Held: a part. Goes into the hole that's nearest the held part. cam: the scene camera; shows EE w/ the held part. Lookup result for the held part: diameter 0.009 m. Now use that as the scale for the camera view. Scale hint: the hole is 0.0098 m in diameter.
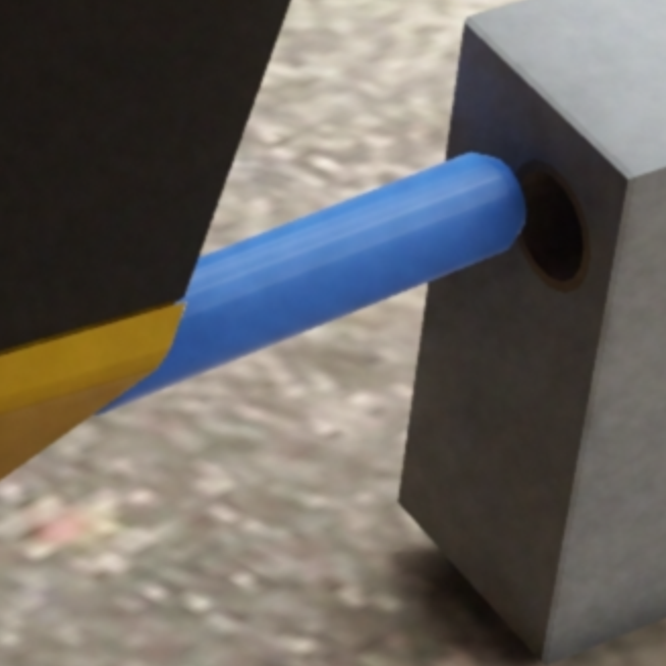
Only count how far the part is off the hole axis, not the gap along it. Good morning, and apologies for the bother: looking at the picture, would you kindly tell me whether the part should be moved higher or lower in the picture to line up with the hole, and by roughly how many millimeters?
Lower, by 3.8 mm
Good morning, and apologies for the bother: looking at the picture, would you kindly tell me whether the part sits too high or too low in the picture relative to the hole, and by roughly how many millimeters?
Too high, by 3.8 mm
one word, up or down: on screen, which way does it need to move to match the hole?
down
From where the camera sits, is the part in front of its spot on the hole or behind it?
behind
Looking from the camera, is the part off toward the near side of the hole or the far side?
Far side
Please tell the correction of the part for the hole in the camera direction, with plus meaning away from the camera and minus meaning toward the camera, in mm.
-1.9 mm
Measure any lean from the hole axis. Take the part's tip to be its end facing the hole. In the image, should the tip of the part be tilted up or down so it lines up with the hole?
down
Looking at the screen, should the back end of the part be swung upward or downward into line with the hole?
upward
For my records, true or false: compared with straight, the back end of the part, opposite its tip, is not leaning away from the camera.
False
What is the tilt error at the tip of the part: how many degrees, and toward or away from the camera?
3° toward the camera
